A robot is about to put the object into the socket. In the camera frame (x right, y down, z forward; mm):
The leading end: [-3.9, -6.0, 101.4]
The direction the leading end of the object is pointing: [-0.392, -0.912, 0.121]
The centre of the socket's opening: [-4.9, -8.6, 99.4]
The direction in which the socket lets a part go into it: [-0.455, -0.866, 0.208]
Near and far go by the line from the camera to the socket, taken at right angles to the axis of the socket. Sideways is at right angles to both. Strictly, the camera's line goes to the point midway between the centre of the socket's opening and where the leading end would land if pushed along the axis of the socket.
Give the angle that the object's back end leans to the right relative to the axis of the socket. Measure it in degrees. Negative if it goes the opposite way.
-4
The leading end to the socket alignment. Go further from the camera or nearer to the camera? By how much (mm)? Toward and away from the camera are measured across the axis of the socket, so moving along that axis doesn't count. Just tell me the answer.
2.5 mm nearer
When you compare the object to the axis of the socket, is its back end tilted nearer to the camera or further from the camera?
further
